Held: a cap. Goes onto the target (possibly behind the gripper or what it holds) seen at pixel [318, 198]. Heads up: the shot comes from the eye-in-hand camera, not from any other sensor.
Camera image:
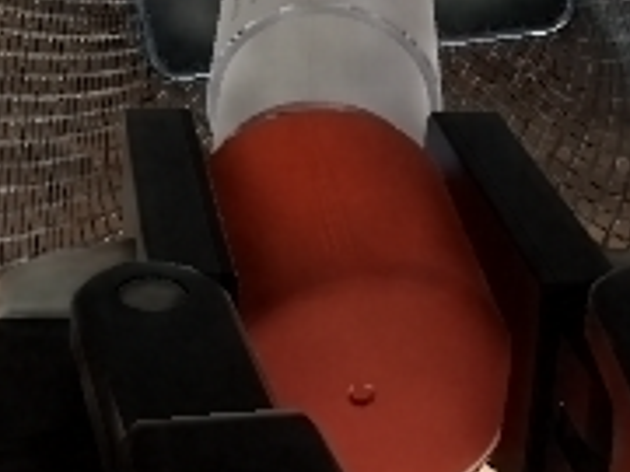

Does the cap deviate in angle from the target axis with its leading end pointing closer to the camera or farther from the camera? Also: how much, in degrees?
1° farther
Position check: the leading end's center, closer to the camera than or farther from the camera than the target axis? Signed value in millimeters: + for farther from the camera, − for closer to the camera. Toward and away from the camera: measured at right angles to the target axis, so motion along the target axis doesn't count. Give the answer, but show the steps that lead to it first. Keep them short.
Leading end at (313, 227), target at (318, 198)
Gap along the axis ≈ 7.8 mm
Pushed straight on, it lands at (315, 185)
Its miss has a component of 12.8 px closer to the camera
Scale that way ≈ 8.36 px/mm
Offset = 12.8 / 8.36 = 1.5 mm
=> -1.5
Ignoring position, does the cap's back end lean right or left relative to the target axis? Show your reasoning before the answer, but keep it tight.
Leading end at (313, 227)
20 mm back along its center line: (349, 353)
If it were straight, that would be at (308, 354)
The difference has a component of 41.4 px right
At about 11.77 px/mm, that's 41.4 / 11.77 = 3.5 mm
Its back end leans asin(3.5 / 20) = 10° that way, so its leading end points left
=> right
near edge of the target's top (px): (322, 99)
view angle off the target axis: 32°
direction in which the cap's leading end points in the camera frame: [0.02, -0.39, 0.92]
